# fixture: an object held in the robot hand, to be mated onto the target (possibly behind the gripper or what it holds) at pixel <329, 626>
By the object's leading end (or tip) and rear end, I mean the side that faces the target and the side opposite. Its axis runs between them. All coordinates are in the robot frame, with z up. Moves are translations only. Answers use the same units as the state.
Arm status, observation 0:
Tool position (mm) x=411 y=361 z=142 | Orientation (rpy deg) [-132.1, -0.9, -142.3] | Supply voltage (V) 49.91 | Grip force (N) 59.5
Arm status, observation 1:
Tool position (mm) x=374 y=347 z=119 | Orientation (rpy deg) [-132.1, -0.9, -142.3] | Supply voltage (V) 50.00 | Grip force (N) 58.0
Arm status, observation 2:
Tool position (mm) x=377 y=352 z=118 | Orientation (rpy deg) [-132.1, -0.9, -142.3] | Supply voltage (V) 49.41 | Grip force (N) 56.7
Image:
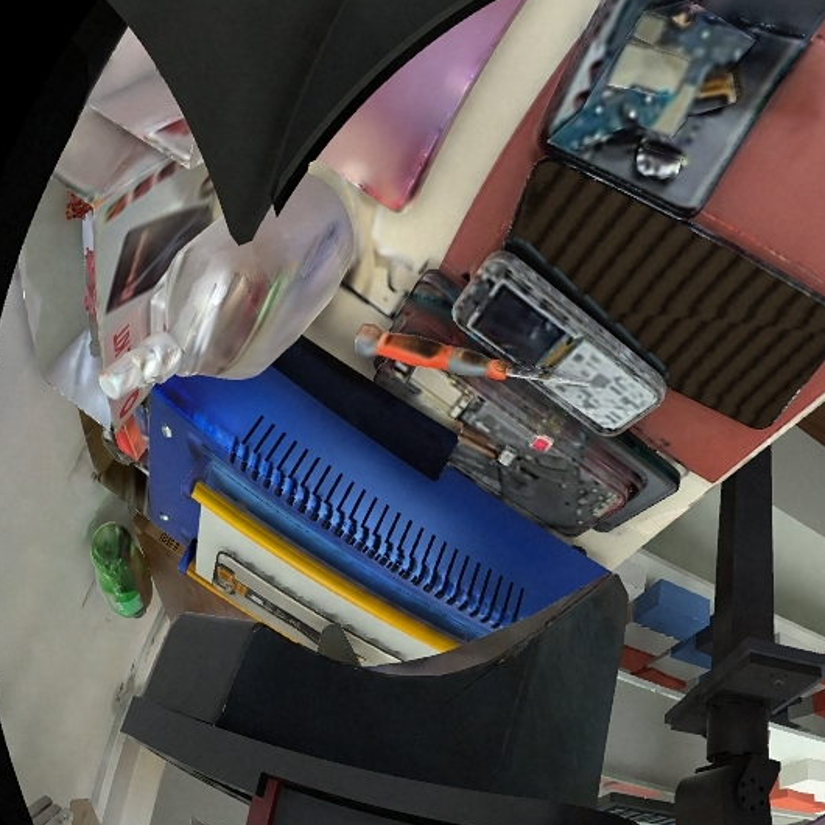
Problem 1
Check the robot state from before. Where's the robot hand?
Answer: x=377 y=352 z=118
